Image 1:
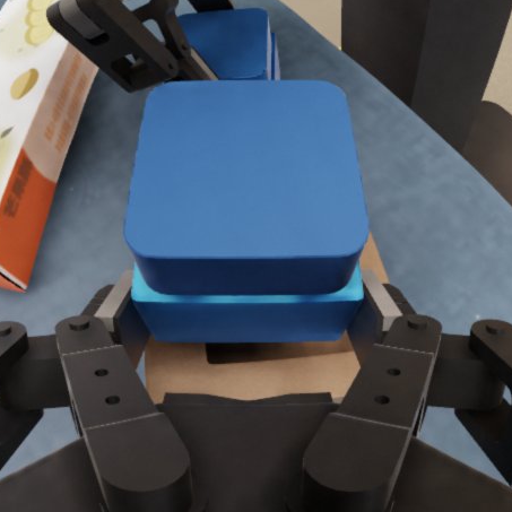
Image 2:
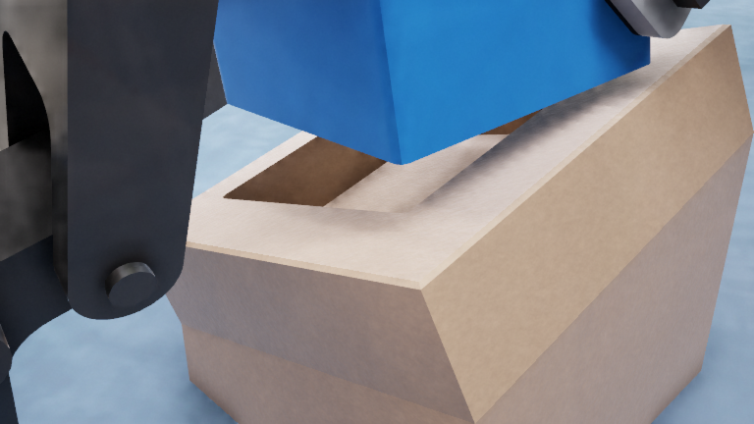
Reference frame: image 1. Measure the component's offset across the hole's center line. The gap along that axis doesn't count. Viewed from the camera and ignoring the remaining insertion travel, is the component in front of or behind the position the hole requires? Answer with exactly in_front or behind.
in_front

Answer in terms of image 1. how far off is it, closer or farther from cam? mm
closer, 4.5 mm

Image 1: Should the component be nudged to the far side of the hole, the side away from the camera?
Yes

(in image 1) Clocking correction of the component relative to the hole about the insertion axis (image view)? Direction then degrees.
CCW 8 deg

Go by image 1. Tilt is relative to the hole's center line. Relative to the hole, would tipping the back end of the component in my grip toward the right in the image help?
Yes

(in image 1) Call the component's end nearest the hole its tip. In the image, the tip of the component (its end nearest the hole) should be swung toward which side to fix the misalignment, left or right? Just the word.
left

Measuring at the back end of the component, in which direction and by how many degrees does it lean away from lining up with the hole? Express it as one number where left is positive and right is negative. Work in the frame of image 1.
+6°

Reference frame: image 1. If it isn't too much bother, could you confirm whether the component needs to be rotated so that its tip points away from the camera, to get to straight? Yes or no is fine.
No

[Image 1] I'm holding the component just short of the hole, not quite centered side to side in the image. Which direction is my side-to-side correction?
Rightward.

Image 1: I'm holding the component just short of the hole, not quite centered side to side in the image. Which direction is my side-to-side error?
Leftward.
